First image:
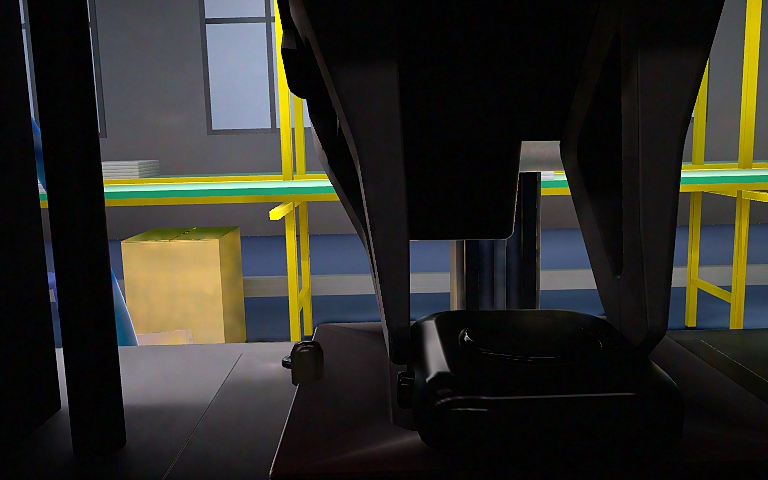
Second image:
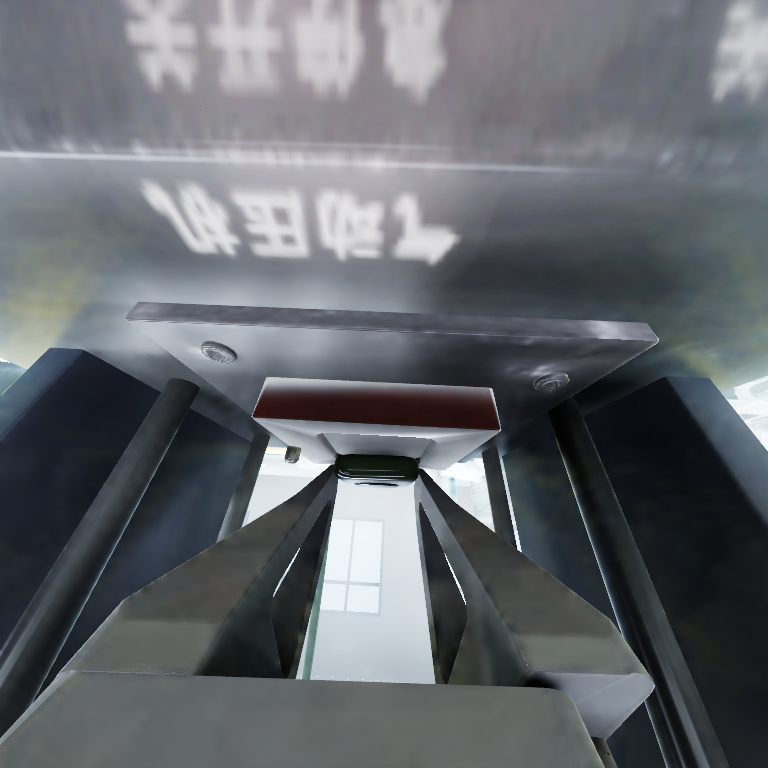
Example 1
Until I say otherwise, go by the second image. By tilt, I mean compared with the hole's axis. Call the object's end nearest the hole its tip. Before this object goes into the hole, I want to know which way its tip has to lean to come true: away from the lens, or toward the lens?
Away from the lens
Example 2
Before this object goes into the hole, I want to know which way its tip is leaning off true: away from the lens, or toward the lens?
Toward the lens
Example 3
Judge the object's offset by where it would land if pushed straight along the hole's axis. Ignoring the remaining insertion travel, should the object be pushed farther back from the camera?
No.
